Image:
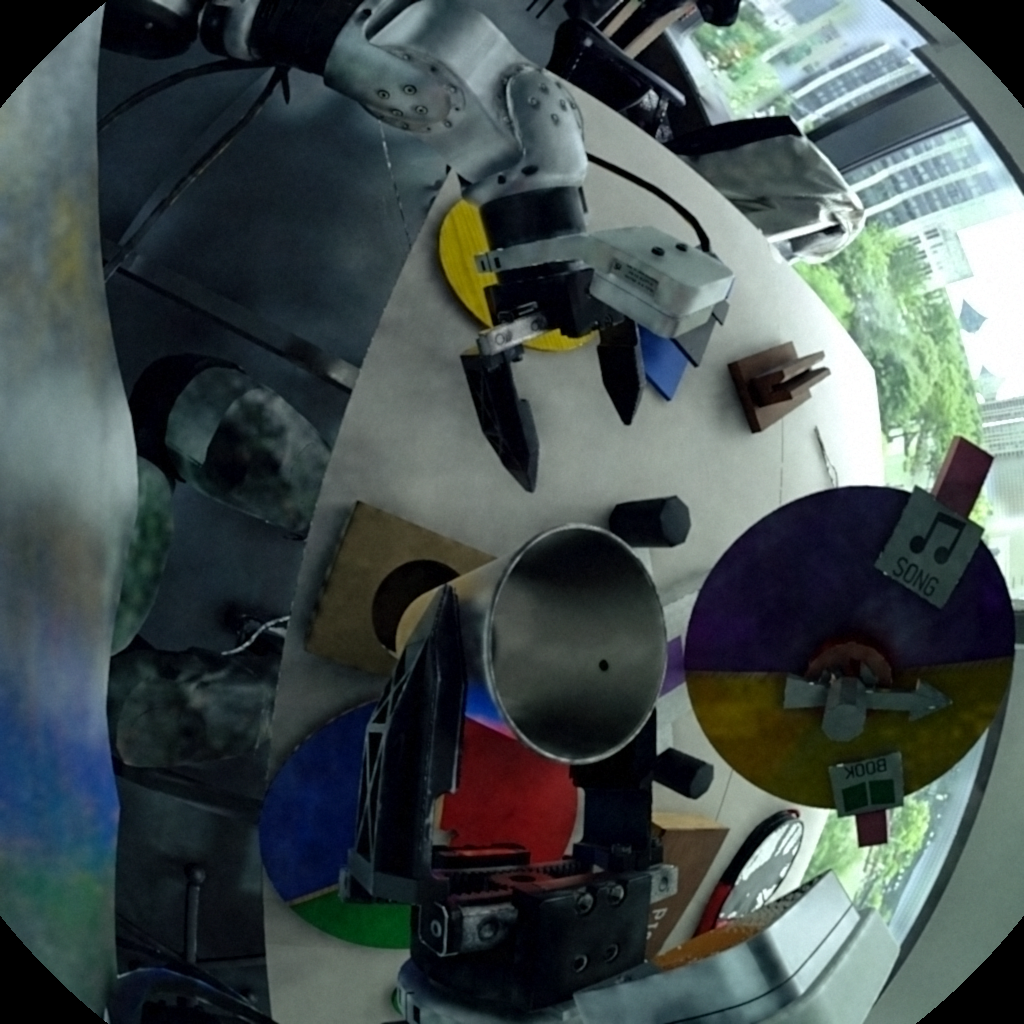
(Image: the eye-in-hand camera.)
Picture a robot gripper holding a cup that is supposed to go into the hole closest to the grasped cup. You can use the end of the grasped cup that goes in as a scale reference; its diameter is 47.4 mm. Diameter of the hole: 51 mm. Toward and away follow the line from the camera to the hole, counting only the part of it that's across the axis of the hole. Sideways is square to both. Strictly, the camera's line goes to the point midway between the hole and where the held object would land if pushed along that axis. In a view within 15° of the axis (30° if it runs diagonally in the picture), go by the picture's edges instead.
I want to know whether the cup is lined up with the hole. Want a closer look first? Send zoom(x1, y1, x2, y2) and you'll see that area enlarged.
zoom(260, 360, 670, 770)
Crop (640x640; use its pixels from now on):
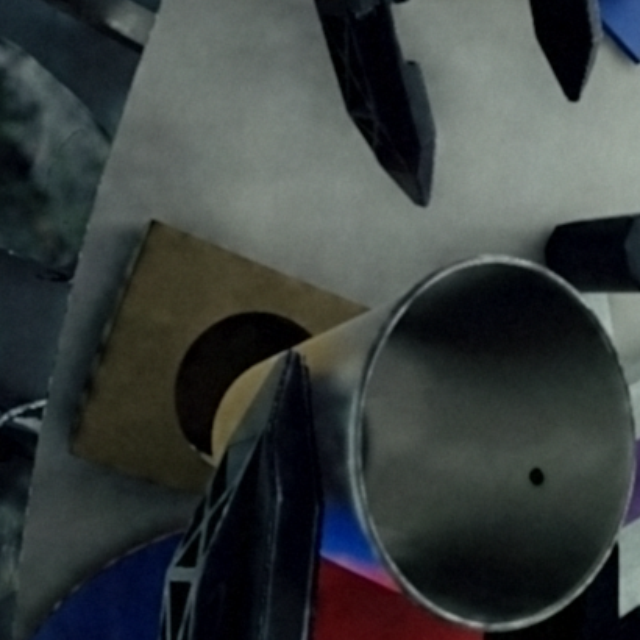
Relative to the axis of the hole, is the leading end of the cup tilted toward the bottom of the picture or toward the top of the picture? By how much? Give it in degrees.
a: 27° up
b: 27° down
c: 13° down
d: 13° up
c
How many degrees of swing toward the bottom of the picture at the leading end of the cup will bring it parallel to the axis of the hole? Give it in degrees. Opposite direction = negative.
-13
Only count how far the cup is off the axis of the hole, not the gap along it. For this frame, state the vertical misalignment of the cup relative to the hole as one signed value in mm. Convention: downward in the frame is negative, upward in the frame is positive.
-7 mm
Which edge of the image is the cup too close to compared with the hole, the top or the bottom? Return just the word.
bottom
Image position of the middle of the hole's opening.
[256, 394]
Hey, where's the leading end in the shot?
[293, 443]
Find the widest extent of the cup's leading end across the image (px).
172
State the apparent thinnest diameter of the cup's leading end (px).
157
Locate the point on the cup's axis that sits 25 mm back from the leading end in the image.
[341, 444]
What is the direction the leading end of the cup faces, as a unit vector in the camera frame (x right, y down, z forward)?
[-0.55, 0.24, 0.80]
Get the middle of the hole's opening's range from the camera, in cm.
21.6 cm
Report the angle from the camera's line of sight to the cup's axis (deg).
25
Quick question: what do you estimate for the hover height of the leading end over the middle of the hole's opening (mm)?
39
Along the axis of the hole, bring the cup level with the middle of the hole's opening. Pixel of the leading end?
[252, 417]
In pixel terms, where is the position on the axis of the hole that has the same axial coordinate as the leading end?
[298, 416]
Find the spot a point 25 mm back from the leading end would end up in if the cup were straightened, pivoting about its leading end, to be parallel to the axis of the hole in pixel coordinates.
[330, 466]
